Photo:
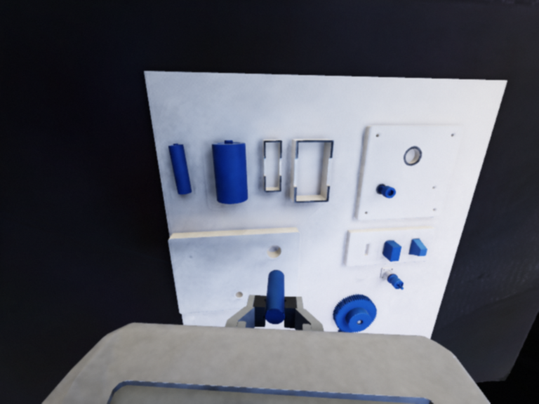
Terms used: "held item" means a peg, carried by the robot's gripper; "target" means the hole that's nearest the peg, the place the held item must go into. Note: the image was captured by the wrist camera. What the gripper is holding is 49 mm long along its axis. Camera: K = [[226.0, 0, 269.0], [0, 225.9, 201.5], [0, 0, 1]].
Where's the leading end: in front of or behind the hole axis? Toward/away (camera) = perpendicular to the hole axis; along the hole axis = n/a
In front

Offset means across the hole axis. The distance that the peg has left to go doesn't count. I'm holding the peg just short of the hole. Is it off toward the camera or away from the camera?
It's off toward the camera.

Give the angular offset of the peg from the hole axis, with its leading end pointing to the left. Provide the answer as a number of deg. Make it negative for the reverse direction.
-9.7

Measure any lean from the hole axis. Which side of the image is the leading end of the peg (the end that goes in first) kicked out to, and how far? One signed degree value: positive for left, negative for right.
-9.7°
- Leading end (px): (276, 276)
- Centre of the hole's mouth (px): (274, 251)
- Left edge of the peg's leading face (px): (268, 277)
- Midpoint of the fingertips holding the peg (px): (275, 301)
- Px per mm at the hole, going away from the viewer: 0.7
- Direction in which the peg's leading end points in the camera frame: [0.05, -0.33, 0.94]
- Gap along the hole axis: 51.2 mm
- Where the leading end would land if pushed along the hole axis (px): (270, 249)
